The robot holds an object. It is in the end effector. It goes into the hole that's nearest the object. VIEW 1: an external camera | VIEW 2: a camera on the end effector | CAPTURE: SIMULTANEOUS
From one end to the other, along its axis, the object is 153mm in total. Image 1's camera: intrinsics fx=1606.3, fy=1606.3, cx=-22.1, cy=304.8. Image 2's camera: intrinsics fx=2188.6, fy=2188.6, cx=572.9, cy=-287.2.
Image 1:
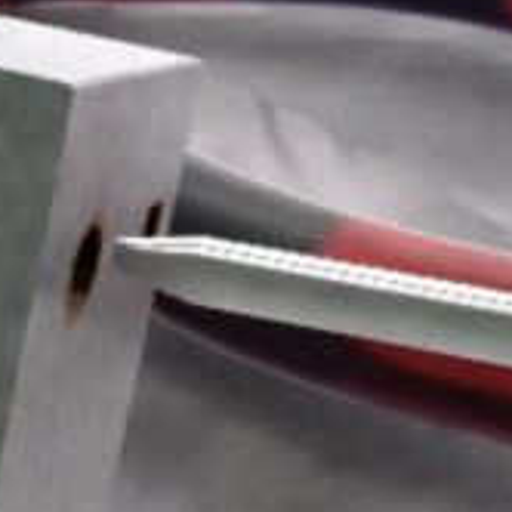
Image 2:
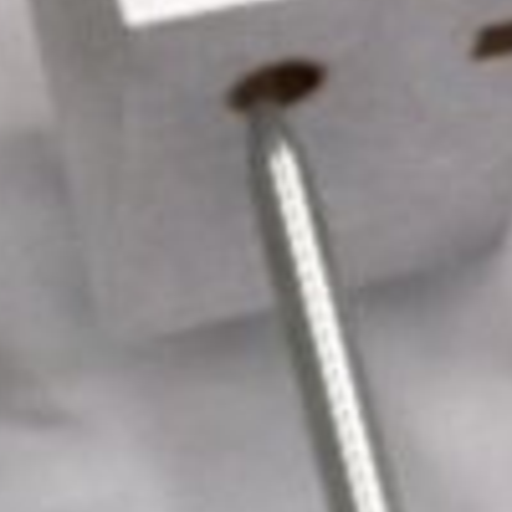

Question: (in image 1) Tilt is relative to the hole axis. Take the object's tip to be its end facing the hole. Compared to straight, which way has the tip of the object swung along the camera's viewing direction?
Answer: Away from the camera
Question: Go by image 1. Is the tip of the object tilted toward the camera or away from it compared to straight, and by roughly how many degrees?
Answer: Away from the camera, 3°
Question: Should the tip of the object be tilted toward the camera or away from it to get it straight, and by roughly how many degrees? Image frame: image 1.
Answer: Toward the camera, 3°
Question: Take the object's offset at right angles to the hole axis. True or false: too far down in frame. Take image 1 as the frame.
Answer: False
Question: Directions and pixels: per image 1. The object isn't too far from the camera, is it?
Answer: No, it isn't.
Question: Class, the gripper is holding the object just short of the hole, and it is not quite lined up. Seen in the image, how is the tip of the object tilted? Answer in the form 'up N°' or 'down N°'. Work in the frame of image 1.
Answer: down 4°
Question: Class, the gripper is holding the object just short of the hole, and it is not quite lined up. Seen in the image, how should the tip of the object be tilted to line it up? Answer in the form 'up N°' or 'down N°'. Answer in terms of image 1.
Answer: up 4°
